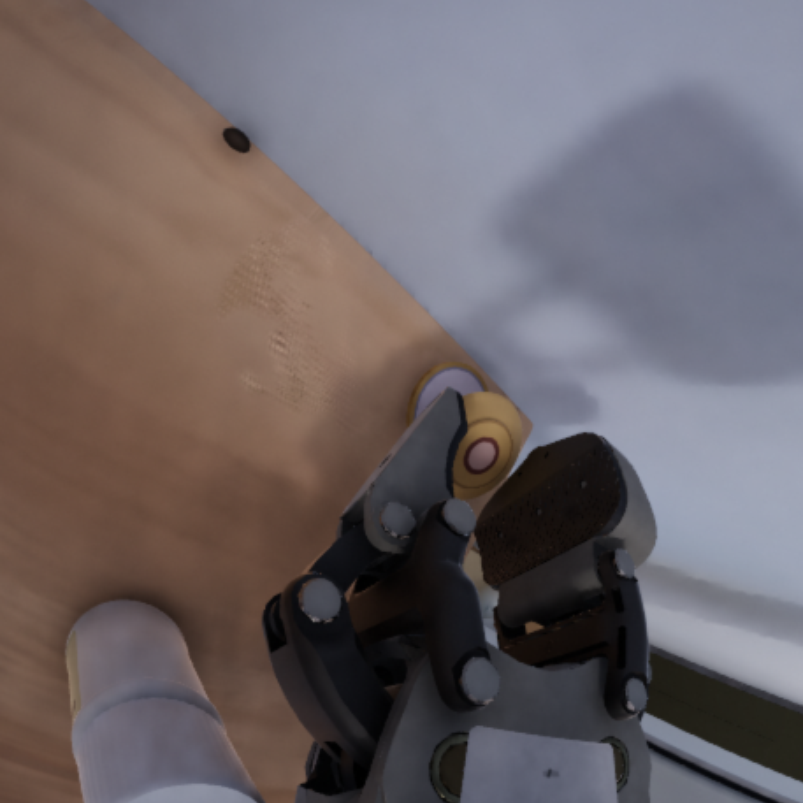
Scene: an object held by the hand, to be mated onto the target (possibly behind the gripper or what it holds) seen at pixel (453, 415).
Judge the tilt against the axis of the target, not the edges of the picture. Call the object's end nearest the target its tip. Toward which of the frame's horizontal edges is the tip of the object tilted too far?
Toward the top edge

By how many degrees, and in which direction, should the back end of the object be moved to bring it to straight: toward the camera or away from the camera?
8°, away from the camera

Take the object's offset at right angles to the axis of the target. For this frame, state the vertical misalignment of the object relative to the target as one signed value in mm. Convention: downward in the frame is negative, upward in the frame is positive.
-9.4 mm

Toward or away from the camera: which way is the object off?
Toward the camera
